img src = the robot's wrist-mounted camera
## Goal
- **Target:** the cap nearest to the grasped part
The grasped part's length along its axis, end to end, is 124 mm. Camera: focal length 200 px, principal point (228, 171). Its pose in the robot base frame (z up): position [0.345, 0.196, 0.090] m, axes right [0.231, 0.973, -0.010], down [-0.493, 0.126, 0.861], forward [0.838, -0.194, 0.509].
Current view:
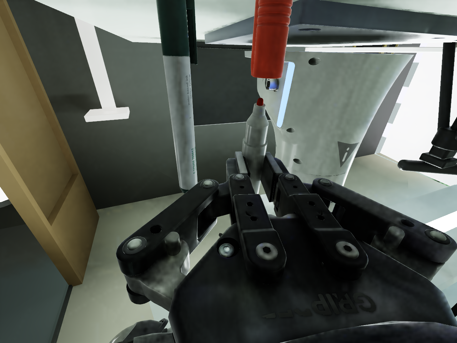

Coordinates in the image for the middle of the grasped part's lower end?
(260, 98)

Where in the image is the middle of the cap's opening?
(266, 76)

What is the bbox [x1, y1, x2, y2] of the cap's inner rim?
[254, 75, 279, 78]

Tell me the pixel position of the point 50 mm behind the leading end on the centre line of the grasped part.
(252, 162)

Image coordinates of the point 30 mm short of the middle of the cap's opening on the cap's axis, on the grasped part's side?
(261, 127)

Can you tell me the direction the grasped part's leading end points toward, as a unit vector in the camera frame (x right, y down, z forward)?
[0.02, -0.75, -0.66]

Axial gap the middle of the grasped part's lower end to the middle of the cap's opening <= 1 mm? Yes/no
No

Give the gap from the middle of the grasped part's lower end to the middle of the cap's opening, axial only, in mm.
11.6 mm

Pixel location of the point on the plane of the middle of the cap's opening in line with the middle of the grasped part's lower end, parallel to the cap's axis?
(262, 76)

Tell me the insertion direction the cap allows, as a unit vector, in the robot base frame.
[0.00, 0.00, -1.00]

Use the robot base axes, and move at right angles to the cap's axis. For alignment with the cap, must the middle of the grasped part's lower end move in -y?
No

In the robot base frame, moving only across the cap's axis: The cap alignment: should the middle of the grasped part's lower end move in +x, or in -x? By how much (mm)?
Unclear from this view: probably between 6.0 mm -x and 15.0 mm +x. I'd look again from closer, or from another side.

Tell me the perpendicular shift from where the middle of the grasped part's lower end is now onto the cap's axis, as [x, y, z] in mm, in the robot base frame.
[1.8, 2.3, 0.0]

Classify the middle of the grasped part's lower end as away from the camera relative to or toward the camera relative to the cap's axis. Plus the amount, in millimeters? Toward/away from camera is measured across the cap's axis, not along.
Can't tell exactly from this view: probably between 21.0 mm toward and 3.0 mm away. I'd look again from closer, or from another side.

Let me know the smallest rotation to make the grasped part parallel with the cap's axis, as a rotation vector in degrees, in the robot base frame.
[-3, -10, 0]

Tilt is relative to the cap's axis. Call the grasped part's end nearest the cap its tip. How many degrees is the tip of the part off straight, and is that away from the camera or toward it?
11°, toward the camera

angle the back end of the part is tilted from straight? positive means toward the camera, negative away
-11°

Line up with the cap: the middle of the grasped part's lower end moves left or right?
Right
